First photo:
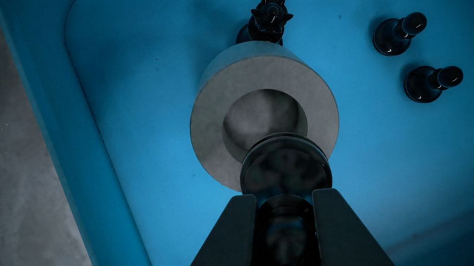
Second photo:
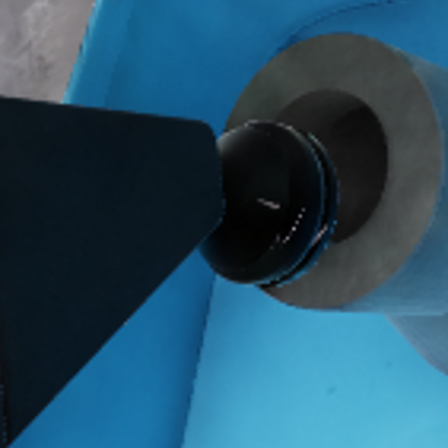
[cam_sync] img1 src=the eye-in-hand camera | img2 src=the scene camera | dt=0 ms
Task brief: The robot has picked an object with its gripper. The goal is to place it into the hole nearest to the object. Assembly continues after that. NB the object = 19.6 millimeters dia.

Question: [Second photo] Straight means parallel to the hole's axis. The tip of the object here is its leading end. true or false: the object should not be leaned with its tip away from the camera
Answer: false
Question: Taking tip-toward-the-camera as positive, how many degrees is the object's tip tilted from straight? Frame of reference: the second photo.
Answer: 8 degrees
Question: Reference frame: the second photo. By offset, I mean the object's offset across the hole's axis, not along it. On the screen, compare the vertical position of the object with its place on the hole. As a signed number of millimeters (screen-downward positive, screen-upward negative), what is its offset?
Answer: +5.9 mm
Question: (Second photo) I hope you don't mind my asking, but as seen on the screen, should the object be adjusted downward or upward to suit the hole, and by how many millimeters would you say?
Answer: Upward, 5.9 mm
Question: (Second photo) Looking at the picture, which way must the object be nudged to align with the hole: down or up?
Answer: Up
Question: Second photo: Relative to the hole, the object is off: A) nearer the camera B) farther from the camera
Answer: A
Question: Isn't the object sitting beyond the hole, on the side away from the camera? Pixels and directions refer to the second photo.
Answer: No
